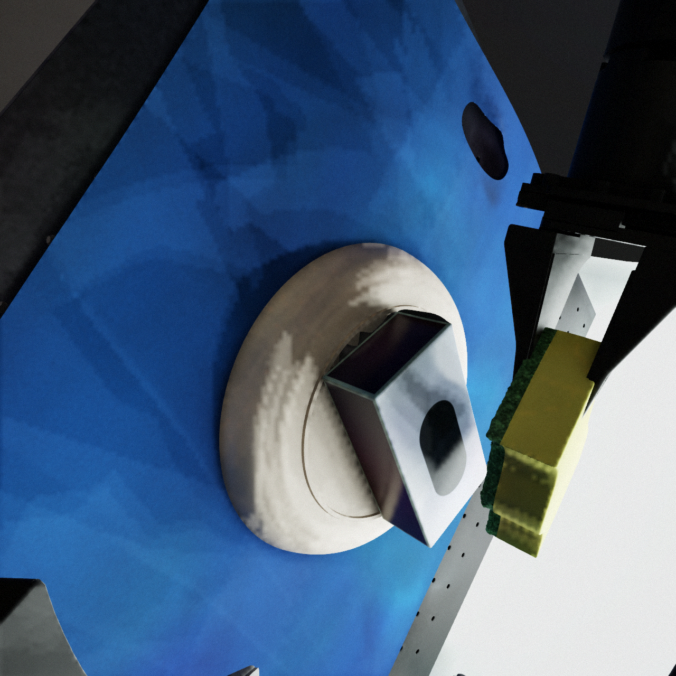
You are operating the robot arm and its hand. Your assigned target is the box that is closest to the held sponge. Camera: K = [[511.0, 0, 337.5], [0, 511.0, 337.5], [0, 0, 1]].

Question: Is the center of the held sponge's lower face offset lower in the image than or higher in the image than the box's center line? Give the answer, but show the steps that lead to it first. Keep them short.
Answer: Leading end at (509, 433), box at (441, 442)
Gap along the axis ≈ 30.2 mm
Pushed straight on, it lands at (459, 414)
Its miss has a component of 32.6 px up in the image
Scale that way ≈ 1.85 px/mm
Offset = 32.6 / 1.85 = 17.6 mm
Answer: higher
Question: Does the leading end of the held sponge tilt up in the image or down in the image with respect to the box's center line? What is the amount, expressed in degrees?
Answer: up, 1°
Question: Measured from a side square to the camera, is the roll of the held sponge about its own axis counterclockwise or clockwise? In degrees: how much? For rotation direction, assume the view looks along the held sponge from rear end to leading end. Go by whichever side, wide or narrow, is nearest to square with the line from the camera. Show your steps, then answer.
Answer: Across its leading end, its midline runs from (478, 495) to (537, 380)
Square to the camera, that would run from (482, 502) to (536, 365)
So it's rolled about 30° clockwise
Answer: clockwise, 30°
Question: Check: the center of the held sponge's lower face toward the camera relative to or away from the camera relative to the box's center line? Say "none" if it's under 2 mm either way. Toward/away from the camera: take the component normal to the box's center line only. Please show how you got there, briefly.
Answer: Leading end at (509, 433), box at (441, 442)
Gap along the axis ≈ 30.2 mm
Pushed straight on, it lands at (459, 414)
Its miss has a component of 7.3 px away from the camera
Scale that way ≈ 0.98 px/mm
Offset = 7.3 / 0.98 = 7.4 mm
Answer: away
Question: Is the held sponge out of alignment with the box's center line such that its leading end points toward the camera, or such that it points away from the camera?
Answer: toward
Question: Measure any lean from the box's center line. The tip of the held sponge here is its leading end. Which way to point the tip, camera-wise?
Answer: Away from the camera.
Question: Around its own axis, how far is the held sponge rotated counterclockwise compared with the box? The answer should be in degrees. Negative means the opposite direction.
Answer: 7
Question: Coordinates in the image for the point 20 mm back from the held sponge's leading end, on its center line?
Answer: (549, 450)
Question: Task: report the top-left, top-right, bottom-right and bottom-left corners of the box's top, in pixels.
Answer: (374, 398), (453, 322), (489, 474), (430, 549)
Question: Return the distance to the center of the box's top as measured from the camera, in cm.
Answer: 28.5 cm
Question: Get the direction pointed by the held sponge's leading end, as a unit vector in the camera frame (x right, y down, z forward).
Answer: [-0.80, -0.30, 0.51]
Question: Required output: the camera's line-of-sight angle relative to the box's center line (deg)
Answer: 59°
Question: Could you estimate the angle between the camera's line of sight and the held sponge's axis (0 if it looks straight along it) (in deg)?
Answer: 80°
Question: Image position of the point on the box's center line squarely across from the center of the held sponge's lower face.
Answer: (491, 464)
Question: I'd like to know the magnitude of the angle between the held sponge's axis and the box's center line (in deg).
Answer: 15°
